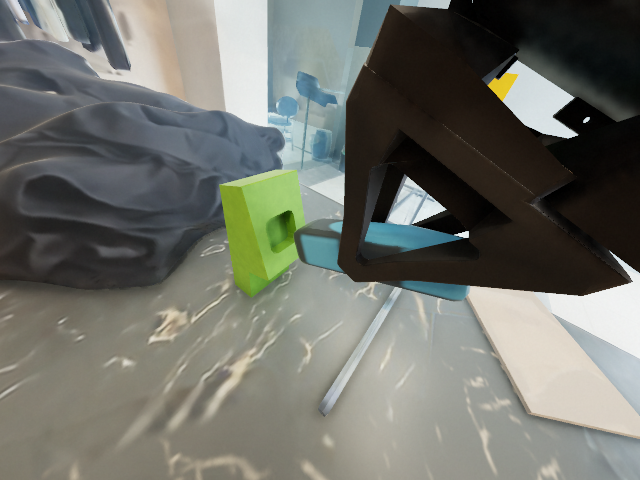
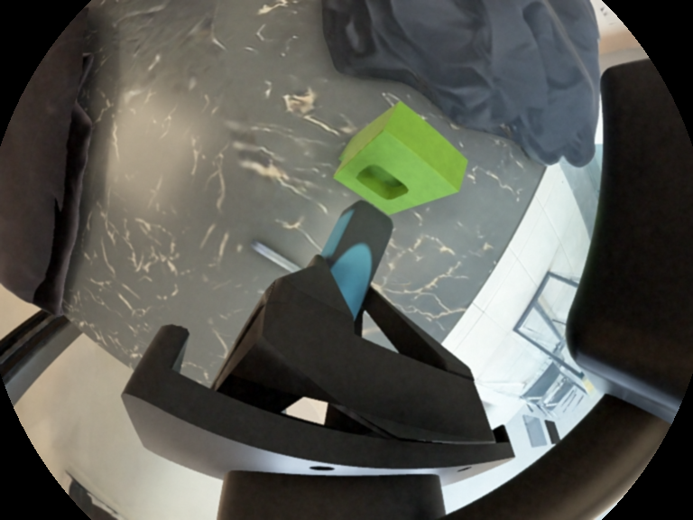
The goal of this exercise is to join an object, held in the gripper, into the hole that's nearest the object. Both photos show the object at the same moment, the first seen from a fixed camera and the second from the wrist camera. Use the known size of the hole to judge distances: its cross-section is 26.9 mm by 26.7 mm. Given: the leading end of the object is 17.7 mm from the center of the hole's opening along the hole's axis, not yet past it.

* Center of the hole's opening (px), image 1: (282, 231)
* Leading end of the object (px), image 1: (305, 239)
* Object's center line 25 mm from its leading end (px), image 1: (336, 244)
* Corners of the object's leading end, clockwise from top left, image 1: (290, 232), (313, 219), (318, 246), (298, 261)
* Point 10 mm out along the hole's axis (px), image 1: (293, 234)
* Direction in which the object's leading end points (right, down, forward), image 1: [-0.78, -0.12, 0.61]
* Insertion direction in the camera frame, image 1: [-0.81, -0.20, 0.56]
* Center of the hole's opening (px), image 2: (381, 183)
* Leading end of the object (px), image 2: (370, 213)
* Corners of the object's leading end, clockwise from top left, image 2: (345, 207), (362, 195), (396, 219), (376, 228)
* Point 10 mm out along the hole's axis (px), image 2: (374, 197)
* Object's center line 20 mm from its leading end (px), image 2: (356, 243)
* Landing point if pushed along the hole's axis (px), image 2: (382, 188)
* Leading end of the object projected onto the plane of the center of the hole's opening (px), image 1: (287, 235)
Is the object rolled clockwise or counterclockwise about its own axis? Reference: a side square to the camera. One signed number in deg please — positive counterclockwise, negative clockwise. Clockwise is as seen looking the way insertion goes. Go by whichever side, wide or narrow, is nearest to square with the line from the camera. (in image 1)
32
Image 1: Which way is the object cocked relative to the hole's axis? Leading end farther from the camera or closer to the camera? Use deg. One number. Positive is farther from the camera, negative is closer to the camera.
4
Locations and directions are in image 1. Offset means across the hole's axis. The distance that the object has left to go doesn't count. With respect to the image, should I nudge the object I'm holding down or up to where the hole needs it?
up
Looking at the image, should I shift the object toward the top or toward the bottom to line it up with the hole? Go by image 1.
Shift it toward the top of the image.
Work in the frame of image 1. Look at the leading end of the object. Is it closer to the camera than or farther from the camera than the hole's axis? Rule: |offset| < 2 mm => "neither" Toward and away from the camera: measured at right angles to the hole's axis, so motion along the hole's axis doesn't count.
Farther
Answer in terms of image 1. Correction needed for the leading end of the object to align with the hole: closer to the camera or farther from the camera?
Closer
